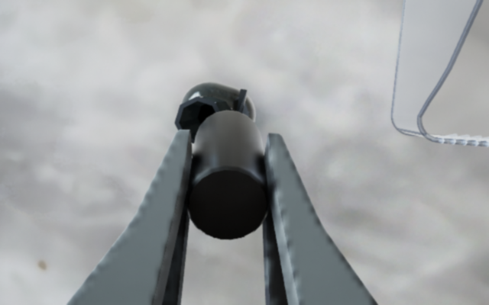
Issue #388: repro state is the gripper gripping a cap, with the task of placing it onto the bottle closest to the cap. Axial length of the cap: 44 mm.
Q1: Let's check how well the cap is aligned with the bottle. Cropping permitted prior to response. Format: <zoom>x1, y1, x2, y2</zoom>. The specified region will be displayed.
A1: <zoom>130, 40, 320, 230</zoom>
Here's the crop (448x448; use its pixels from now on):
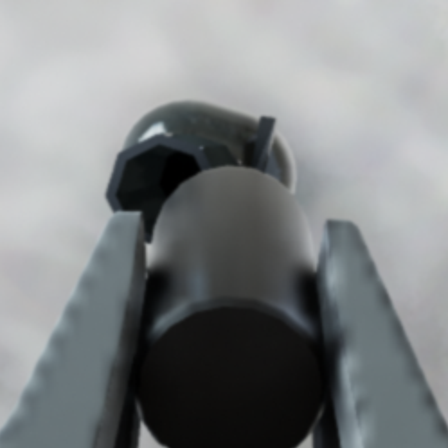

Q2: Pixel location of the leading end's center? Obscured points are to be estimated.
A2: (232, 240)

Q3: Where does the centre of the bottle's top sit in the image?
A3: (163, 192)

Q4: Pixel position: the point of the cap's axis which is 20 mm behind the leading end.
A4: (231, 296)

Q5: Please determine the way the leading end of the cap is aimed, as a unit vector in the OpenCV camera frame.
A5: [-0.03, -0.34, 0.94]

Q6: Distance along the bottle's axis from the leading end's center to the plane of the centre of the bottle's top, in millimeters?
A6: Can't tell exactly when looking along the axis: probably 2 to 17 mm. A side view would settle it.

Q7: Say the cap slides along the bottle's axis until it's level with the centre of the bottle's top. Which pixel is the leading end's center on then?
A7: (235, 237)

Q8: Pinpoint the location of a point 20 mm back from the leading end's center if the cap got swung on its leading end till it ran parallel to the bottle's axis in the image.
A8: (217, 255)

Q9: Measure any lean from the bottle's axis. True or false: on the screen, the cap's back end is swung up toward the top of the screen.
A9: False

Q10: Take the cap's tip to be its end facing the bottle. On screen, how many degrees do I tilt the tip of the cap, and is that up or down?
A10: 14°, down

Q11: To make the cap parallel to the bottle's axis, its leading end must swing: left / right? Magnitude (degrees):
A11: 4° right

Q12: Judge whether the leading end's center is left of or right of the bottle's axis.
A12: right

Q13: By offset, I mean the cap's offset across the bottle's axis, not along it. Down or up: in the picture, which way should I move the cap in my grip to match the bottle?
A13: up

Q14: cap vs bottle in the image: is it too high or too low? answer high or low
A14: low
